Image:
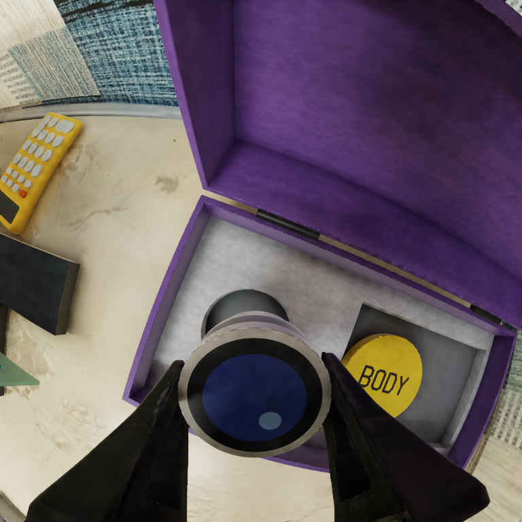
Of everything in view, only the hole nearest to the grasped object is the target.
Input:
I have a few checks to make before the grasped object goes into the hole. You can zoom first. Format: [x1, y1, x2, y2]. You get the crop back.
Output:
[140, 260, 330, 450]
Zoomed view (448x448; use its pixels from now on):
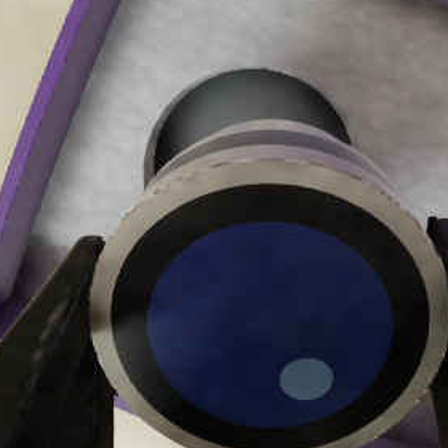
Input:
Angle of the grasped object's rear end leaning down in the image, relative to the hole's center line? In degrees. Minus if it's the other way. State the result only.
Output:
+7
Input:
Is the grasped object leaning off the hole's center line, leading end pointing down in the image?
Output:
no
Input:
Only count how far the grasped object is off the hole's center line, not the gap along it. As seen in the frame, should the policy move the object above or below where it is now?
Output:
Above
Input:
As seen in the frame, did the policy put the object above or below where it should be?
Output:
Below
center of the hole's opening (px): [252, 176]
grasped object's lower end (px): [271, 229]
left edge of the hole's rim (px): [142, 173]
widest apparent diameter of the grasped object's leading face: 225 px
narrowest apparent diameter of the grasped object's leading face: 207 px
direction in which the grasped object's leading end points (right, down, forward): [-0.01, 0.02, 1.00]
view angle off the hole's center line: 8°
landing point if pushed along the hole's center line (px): [271, 206]
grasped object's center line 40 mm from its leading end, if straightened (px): [273, 284]
